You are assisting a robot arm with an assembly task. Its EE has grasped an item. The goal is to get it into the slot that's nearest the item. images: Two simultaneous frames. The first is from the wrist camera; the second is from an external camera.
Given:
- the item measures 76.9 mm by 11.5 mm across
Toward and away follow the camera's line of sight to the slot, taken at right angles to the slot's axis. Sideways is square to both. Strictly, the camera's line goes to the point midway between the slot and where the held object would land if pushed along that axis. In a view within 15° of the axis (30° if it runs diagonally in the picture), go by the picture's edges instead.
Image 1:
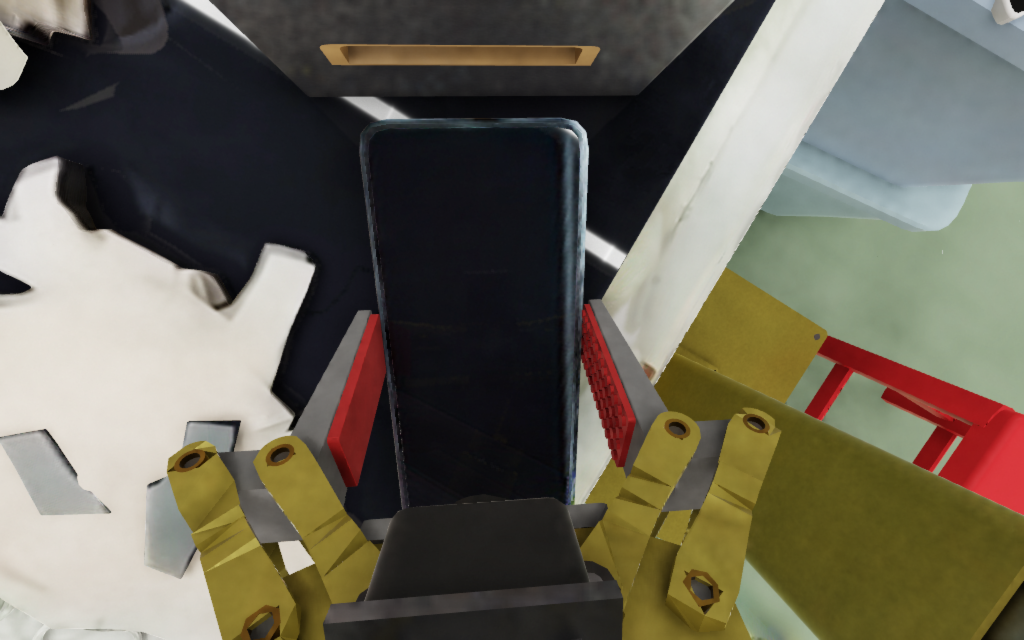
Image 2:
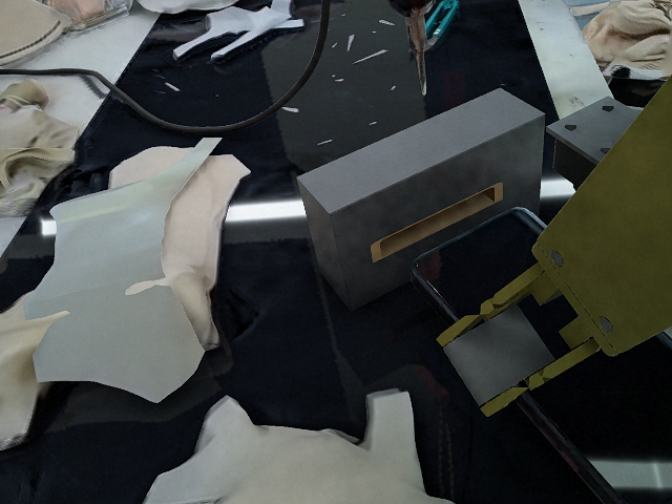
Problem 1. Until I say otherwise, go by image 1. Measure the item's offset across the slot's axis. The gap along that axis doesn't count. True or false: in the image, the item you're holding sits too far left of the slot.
False
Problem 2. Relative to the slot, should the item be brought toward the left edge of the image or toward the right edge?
It should be brought toward the left edge.
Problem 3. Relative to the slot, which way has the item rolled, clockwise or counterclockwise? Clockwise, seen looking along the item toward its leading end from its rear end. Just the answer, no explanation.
counterclockwise
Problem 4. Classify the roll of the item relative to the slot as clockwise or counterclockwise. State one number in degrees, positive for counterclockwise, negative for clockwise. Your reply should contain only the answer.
2.3
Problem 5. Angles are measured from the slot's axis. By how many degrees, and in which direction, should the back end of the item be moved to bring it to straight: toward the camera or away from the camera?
5.1°, toward the camera
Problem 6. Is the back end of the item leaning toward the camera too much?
No
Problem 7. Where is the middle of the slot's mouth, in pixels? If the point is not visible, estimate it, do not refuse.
[464, 55]
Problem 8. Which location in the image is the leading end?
[474, 120]
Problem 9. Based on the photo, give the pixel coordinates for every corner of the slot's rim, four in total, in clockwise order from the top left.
[337, 45], [584, 47], [575, 64], [349, 64]
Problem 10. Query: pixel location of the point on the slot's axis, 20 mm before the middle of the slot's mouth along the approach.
[467, 119]
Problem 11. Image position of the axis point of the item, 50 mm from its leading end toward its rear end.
[480, 267]
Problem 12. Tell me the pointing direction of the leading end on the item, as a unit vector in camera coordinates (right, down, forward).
[-0.03, -0.97, -0.24]
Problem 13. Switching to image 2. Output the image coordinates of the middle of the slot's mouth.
[439, 221]
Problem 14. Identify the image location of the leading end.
[463, 238]
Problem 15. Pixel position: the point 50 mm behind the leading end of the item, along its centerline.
[522, 297]
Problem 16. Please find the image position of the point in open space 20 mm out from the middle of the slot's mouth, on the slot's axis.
[459, 239]
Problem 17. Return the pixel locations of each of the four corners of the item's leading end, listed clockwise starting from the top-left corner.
[409, 259], [514, 204], [513, 218], [410, 272]
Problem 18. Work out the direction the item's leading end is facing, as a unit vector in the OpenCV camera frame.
[-0.47, -0.61, 0.64]
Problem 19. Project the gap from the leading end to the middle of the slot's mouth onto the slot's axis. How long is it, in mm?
20.2 mm
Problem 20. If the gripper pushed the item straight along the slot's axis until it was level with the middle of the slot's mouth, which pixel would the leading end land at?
[442, 219]
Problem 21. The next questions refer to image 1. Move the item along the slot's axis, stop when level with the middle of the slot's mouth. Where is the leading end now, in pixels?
[470, 55]
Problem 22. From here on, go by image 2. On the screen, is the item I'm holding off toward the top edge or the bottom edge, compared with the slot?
top
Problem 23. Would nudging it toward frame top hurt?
Yes
